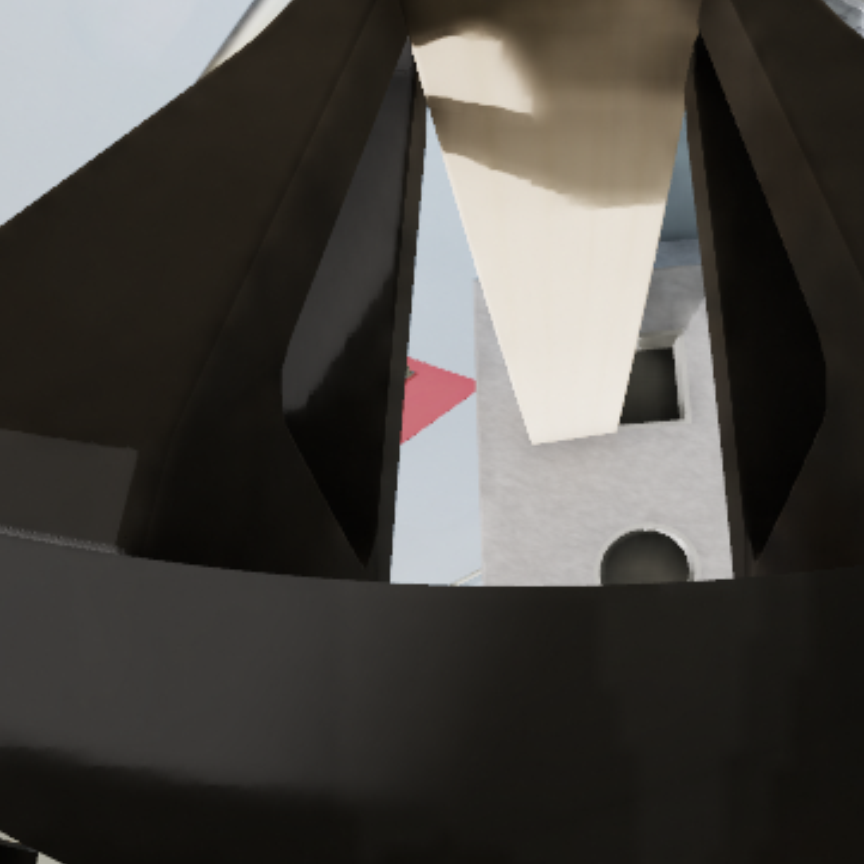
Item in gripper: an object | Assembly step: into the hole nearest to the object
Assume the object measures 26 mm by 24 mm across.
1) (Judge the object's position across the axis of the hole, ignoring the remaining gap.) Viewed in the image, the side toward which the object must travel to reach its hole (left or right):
Right
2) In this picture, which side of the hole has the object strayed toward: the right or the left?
It has strayed toward the left.
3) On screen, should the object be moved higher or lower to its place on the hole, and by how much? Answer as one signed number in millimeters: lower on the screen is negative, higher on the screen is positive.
+6.3 mm
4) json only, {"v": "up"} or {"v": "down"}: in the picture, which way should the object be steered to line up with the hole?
{"v": "up"}
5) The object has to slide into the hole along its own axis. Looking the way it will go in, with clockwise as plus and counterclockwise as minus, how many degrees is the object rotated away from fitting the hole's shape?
-5.6°
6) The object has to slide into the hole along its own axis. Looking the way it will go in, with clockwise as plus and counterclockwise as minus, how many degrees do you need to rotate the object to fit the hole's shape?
+5.6°
